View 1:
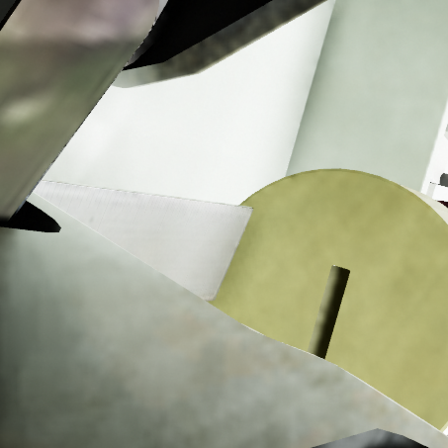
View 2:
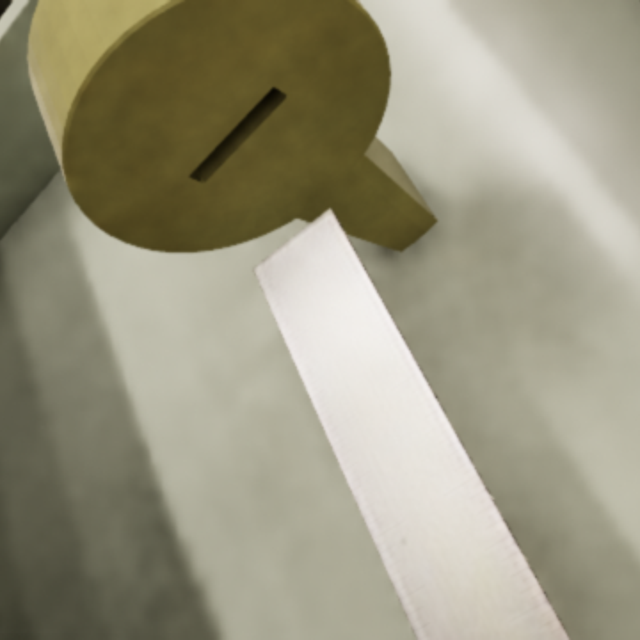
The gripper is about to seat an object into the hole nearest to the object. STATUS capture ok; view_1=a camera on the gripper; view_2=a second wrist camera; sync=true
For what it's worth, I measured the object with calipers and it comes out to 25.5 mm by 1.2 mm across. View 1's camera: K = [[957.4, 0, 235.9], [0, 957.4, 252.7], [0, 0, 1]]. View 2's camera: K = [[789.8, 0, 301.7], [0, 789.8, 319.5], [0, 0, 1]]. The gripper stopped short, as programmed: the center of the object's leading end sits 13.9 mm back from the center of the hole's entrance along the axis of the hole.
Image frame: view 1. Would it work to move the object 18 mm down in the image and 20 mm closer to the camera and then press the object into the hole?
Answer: Not yet. Swing the object's tail end 2 degrees up in the image and 4 degrees farther from the camera, pivoting on its leading end. Turn it 8 degrees counterclockwise, as seen from its tail end. Then make that move, and guide it straight in.
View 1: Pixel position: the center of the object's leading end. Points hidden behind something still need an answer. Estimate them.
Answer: [232, 253]
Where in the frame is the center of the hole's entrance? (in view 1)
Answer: [325, 322]
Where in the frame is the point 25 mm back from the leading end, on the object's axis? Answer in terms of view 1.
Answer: [194, 254]
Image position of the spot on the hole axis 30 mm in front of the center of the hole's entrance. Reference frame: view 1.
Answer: [282, 327]
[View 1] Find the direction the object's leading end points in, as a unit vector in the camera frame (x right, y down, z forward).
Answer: [0.34, 0.00, 0.94]
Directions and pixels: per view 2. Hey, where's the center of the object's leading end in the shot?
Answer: [291, 239]
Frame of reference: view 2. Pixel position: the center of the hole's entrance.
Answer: [237, 137]
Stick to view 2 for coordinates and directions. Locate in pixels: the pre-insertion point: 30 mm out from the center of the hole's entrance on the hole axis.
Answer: [287, 231]
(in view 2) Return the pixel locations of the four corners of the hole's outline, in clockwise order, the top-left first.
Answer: [273, 86], [288, 96], [203, 183], [188, 176]
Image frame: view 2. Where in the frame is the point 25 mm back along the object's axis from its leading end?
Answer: [328, 313]
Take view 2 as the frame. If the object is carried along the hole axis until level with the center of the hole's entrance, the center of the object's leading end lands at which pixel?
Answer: [271, 200]
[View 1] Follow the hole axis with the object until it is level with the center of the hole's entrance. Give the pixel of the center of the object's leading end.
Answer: [254, 255]
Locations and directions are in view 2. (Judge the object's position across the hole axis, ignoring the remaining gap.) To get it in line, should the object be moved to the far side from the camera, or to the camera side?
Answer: To the camera side, 26 mm.
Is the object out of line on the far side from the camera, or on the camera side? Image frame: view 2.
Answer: On the far side from the camera, 26 mm.
